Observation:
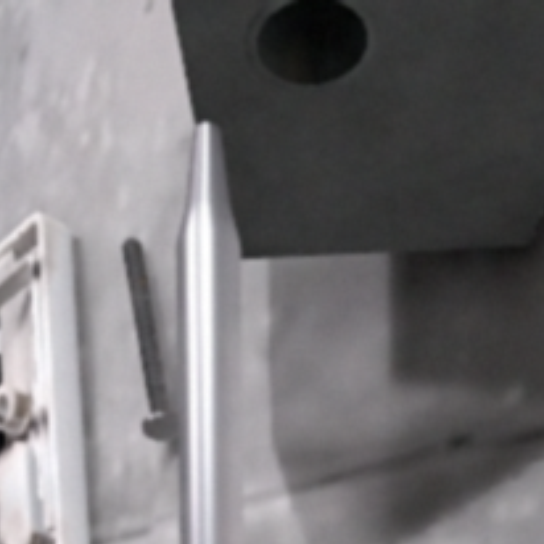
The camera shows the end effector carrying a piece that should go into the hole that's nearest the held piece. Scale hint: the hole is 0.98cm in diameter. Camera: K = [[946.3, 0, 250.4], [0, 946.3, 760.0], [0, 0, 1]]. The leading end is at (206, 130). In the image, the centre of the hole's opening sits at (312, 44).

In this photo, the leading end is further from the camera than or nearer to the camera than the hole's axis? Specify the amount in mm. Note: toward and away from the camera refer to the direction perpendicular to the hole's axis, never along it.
0.2 mm further

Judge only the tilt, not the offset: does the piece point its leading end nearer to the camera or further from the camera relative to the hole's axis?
nearer

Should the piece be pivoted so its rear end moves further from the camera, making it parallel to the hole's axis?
no

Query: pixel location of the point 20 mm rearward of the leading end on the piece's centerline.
(209, 360)

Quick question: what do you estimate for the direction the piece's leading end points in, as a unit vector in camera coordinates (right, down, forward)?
[-0.01, -1.00, -0.05]

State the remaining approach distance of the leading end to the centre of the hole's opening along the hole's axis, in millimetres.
7.5 mm

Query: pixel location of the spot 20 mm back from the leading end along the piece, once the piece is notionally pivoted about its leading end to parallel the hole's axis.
(208, 353)

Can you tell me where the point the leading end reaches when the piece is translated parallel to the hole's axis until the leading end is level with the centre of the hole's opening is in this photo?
(206, 47)
